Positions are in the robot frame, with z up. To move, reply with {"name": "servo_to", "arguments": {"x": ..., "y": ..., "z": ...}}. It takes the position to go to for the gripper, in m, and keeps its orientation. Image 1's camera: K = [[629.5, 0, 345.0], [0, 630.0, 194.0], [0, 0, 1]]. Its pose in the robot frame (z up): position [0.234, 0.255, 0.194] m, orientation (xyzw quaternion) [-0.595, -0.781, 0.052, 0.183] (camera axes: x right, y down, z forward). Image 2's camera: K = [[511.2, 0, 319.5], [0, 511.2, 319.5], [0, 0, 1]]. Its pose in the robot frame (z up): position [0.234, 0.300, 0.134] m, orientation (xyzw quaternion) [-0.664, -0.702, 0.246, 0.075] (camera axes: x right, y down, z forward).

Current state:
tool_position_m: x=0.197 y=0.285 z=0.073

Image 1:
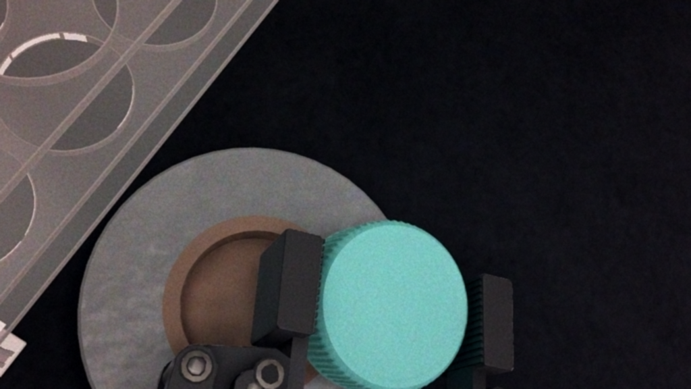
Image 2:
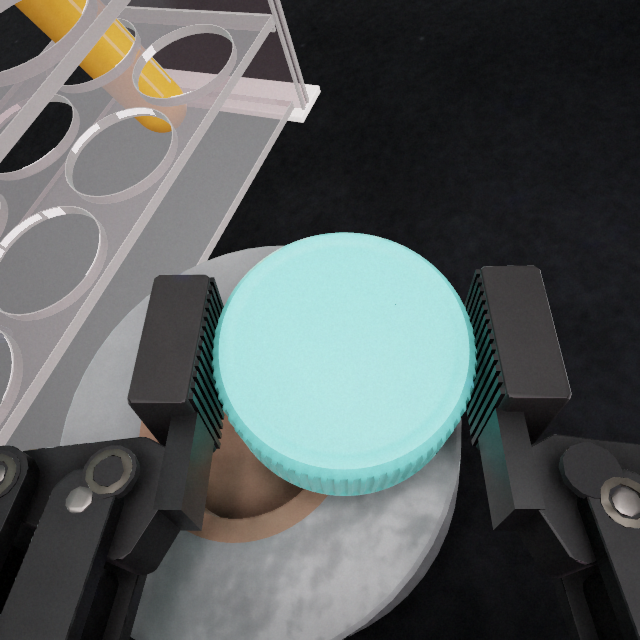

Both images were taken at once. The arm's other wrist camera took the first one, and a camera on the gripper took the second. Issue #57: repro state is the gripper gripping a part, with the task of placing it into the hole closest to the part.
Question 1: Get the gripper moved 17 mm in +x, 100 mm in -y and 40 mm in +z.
{"name": "servo_to", "arguments": {"x": 0.214, "y": 0.185, "z": 0.113}}
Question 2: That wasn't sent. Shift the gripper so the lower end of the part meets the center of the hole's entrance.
{"name": "servo_to", "arguments": {"x": 0.200, "y": 0.263, "z": 0.056}}
